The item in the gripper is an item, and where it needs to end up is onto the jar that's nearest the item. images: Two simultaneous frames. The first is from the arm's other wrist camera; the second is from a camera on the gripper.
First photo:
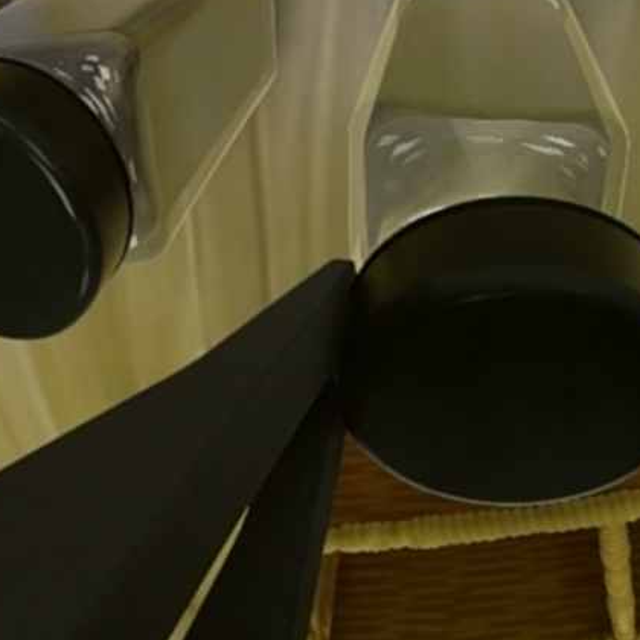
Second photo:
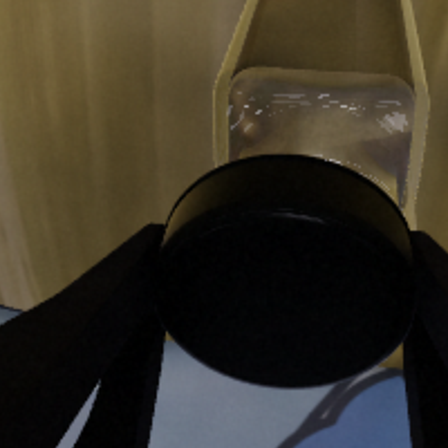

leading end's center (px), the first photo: (514, 333)
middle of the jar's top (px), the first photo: (484, 315)
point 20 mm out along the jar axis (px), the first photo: (485, 427)
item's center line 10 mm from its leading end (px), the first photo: (516, 393)
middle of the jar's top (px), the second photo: (311, 239)
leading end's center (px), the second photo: (287, 258)
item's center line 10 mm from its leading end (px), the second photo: (283, 298)
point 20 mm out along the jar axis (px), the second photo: (304, 327)
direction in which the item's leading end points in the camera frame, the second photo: [0.06, -0.44, 0.90]
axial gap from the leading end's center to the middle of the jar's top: 4.4 mm
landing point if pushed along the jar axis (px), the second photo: (289, 240)
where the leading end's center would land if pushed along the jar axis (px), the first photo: (513, 312)
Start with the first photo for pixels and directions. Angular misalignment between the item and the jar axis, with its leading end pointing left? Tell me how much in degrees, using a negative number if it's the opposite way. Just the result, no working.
-1
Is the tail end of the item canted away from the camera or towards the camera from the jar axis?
away
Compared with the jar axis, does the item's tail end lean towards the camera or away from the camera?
away
